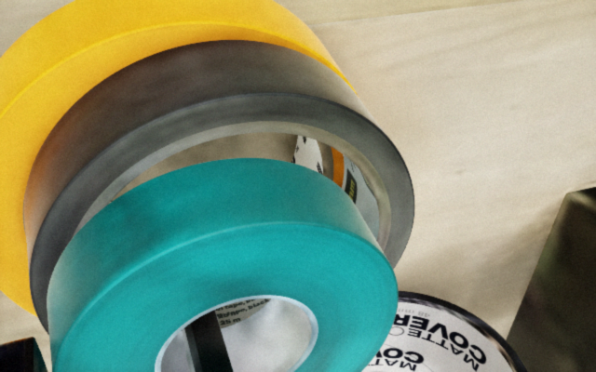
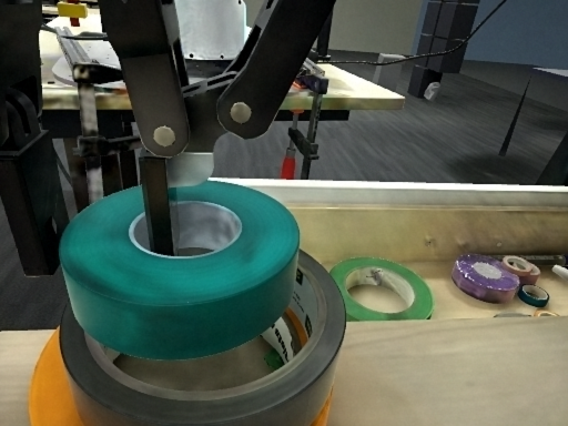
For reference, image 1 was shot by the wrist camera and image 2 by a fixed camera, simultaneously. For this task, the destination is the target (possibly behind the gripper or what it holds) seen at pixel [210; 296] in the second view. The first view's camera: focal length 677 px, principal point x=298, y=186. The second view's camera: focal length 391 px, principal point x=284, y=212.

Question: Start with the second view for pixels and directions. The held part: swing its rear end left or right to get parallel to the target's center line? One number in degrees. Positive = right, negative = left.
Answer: 0.6

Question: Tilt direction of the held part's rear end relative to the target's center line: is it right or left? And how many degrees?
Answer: 0.6° left

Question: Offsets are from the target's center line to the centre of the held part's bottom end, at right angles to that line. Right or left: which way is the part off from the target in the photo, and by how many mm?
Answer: Left, 7 mm

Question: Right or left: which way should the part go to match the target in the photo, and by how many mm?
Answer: Right, 7 mm

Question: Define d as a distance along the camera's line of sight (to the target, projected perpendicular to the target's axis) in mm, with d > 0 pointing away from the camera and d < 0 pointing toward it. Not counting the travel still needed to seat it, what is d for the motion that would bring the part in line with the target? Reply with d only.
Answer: -3

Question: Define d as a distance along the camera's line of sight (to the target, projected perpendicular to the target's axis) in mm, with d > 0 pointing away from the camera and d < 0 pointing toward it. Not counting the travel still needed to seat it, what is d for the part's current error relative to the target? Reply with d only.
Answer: 3
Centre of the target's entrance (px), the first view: x=237, y=261
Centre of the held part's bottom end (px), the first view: x=216, y=283
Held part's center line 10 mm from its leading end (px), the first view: x=227, y=317
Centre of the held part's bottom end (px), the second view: x=189, y=275
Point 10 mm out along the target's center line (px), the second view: x=210, y=274
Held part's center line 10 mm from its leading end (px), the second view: x=188, y=251
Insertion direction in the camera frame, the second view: [-0.08, 0.87, 0.48]
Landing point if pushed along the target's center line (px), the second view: x=190, y=292
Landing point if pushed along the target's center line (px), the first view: x=208, y=260
